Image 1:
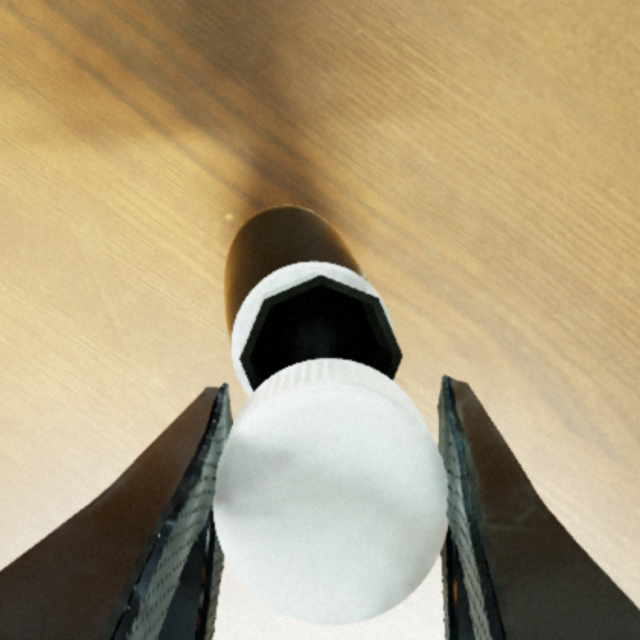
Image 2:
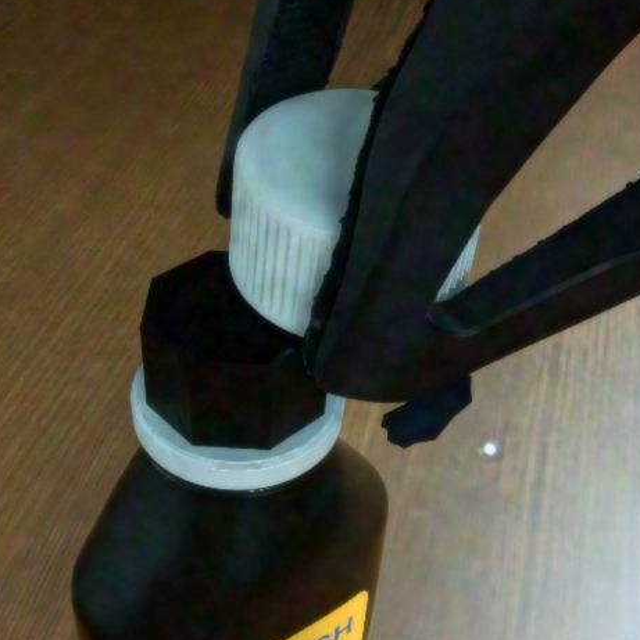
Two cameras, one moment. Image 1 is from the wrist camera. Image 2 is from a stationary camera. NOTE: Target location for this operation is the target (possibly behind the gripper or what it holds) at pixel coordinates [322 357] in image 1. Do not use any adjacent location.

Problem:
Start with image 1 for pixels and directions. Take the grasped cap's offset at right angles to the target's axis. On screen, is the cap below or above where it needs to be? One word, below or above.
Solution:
below
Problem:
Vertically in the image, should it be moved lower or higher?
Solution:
Higher
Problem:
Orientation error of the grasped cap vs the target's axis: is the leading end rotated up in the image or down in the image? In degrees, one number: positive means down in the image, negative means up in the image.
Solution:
0.9
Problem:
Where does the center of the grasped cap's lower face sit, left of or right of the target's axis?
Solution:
right
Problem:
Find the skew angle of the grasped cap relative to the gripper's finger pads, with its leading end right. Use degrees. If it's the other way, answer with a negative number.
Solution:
-2.1
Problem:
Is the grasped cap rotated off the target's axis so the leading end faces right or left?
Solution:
right
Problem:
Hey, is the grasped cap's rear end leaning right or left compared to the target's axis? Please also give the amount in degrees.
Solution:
5.2° left
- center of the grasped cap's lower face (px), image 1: [329, 463]
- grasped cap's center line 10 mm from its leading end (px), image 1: [330, 486]
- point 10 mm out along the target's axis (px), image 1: [329, 368]
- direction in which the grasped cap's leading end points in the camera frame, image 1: [0.01, 0.09, 1.00]
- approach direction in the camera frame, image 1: [-0.08, 0.07, 0.99]
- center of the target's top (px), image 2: [239, 307]
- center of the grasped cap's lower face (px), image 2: [348, 260]
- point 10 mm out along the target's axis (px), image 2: [239, 242]
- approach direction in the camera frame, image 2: [-0.05, 0.74, 0.67]
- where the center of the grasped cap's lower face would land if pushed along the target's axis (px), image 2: [346, 283]
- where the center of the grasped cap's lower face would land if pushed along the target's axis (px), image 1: [326, 456]
